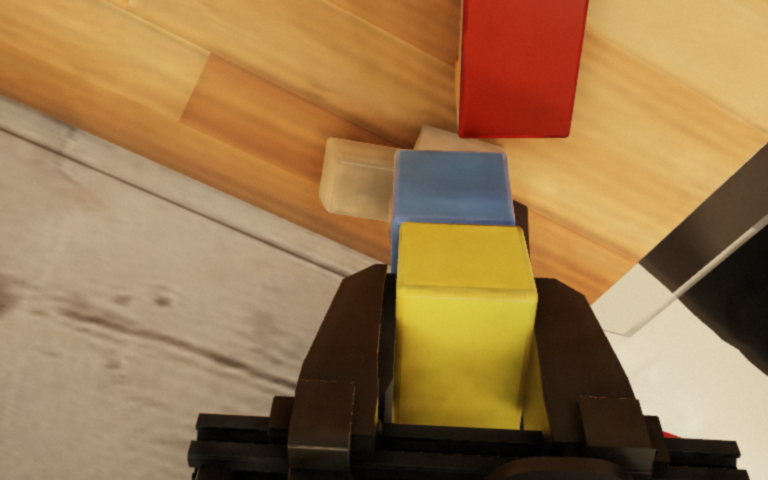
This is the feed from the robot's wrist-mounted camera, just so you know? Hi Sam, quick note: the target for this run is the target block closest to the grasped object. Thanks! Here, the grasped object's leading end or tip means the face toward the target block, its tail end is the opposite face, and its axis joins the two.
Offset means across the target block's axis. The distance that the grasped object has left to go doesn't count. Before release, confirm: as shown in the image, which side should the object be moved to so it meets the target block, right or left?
Left
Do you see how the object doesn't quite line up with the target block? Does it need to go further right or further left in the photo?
It needs to go further left.
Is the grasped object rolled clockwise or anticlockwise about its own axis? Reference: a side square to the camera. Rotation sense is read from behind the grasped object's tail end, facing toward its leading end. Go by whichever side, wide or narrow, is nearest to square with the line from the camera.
clockwise
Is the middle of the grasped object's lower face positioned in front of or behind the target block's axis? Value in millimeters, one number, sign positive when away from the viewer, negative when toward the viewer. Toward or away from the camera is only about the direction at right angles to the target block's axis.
-0.2
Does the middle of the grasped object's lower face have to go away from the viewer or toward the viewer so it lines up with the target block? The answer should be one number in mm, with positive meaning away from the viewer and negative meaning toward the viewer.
0.2
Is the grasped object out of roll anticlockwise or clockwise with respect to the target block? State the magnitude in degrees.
anticlockwise, 1°
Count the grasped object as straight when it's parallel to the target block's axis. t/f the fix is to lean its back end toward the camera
false
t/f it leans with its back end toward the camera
true
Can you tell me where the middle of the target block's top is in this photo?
[445, 312]
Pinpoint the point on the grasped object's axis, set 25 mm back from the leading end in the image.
[456, 395]
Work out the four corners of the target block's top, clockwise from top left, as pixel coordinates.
[392, 218], [518, 223], [489, 389], [385, 384]
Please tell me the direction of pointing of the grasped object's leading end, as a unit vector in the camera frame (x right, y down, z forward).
[0.04, -0.51, 0.86]
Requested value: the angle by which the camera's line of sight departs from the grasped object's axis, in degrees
37°
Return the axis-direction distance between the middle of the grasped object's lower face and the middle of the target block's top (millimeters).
5.5 mm
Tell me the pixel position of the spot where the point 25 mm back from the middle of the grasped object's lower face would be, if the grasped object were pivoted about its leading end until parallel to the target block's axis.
[456, 410]
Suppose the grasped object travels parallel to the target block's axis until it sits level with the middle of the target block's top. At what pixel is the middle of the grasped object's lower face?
[452, 311]
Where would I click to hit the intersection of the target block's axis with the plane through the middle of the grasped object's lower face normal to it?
[446, 328]
